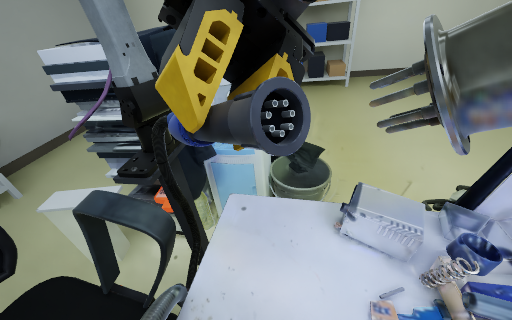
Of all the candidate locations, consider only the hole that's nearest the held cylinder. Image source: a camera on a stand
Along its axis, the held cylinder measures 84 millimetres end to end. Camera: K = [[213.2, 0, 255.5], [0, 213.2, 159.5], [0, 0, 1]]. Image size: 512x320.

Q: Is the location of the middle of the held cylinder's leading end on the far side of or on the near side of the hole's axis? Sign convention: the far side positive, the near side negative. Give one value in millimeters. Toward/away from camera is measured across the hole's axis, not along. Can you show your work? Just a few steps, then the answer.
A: Leading end at (379, 107), hole at (283, 117)
Gap along the axis ≈ 34.5 mm
Pushed straight in, it lands at (288, 116)
Its miss has a component of 4.3 px to the far side
Scale that way ≈ 1.98 px/mm
Offset = 4.3 / 1.98 = 2.2 mm
Answer: 2.2
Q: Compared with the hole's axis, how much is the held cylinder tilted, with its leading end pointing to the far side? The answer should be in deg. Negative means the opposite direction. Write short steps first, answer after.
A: If it were straight, the held cylinder would be seen about 63° from end-on
It's seen about 73° from end-on
Its tail end leans 73 - 63 = 10° to the far side, so its leading end points to the near side
Answer: -10
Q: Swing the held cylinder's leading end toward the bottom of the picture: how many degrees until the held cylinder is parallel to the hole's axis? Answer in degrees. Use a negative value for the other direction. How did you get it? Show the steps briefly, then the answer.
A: Leading end at (379, 107)
20 mm back along its center line: (498, 70)
If it were straight, that would be at (497, 96)
The difference has a component of 27.3 px toward the top of the picture
At about 5.9 px/mm, that's 27.3 / 5.9 = 4.6 mm
Its tail end leans asin(4.6 / 20) = 13° that way, so its leading end points toward the bottom of the picture
Answer: -13
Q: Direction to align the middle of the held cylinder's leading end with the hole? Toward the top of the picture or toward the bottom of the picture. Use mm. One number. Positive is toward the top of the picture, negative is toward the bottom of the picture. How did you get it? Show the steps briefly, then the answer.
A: Leading end at (379, 107), hole at (283, 117)
Gap along the axis ≈ 34.5 mm
Pushed straight in, it lands at (288, 116)
Its miss has a component of 1.1 px toward the top of the picture
Scale that way ≈ 2.65 px/mm
Offset = 1.1 / 2.65 = 0.4 mm
Answer: -0.4
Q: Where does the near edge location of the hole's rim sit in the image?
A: (261, 119)
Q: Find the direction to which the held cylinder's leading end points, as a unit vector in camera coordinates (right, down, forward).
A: [-0.64, 0.15, 0.75]
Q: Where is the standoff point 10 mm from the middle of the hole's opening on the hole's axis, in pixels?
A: (302, 115)
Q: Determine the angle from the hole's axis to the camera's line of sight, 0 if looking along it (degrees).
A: 41°
